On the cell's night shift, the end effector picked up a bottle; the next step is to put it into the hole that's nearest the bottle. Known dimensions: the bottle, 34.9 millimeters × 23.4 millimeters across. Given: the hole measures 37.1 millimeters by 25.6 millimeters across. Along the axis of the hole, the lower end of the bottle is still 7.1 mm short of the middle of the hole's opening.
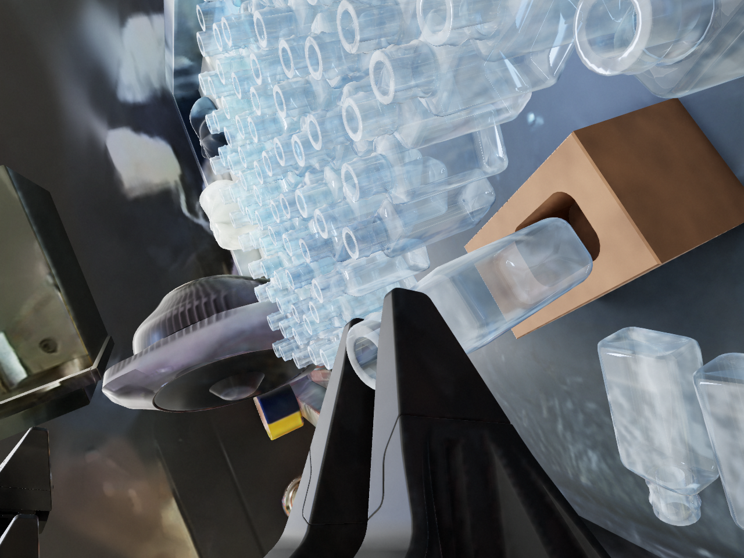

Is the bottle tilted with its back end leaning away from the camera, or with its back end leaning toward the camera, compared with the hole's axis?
toward
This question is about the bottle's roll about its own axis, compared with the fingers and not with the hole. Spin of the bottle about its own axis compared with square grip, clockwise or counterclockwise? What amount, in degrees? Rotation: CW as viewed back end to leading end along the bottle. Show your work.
Across its leading end, its midline runs from (525, 235) to (561, 290)
Square in the fingers, that would run from (525, 234) to (561, 291)
So it's rolled about 1° counterclockwise
=> counterclockwise, 1°
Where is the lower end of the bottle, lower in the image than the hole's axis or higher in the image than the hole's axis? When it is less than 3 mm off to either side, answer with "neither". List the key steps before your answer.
Leading end at (543, 262), hole at (553, 242)
Gap along the axis ≈ 7.1 mm
Pushed straight in, it lands at (558, 255)
Its miss has a component of 14.7 px down in the image
Scale that way ≈ 2.9 px/mm
Offset = 14.7 / 2.9 = 5.1 mm
=> lower
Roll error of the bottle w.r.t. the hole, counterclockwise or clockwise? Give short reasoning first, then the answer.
Across its leading end, its midline runs from (525, 235) to (561, 290)
Matched to the hole, that would run from (524, 235) to (562, 290)
So it's rolled about 2° clockwise
=> clockwise
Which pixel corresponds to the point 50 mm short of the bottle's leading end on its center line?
(450, 314)
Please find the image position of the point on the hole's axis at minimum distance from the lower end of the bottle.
(537, 248)
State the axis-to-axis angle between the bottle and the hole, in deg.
16°
